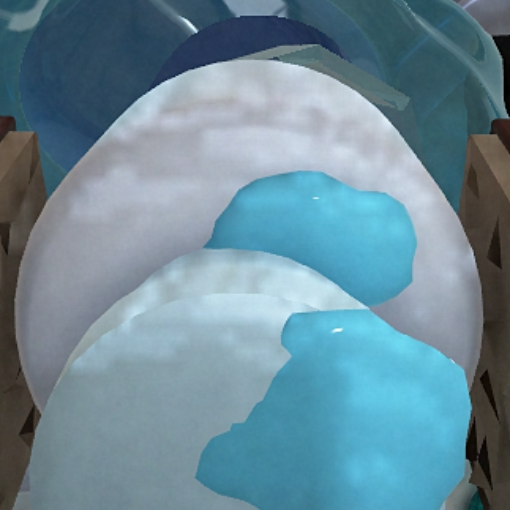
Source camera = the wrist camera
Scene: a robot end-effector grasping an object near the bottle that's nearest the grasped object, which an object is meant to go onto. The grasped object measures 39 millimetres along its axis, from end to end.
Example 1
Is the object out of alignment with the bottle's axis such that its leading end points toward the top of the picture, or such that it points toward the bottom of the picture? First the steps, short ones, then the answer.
Leading end at (252, 237)
30 mm back along its center line: (243, 398)
If it were straight, that would be at (327, 351)
The difference has a component of 46.3 px toward the bottom of the picture
At about 17.71 px/mm, that's 46.3 / 17.71 = 2.6 mm
Its back end leans asin(2.6 / 30) = 5° that way, so its leading end points toward the top of the picture
=> Up
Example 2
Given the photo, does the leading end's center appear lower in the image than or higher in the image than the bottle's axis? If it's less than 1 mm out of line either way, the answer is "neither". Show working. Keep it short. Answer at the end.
Leading end at (252, 237), bottle at (300, 185)
Gap along the axis ≈ 4.2 mm
Pushed straight on, it lands at (246, 228)
Its miss has a component of 42.0 px toward the bottom of the picture
Scale that way ≈ 10.77 px/mm
Offset = 42.0 / 10.77 = 3.9 mm
=> Lower
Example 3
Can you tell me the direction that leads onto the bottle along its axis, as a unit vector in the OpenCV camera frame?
[-0.13, -0.13, 0.98]
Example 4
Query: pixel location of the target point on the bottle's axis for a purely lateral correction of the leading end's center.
(309, 192)
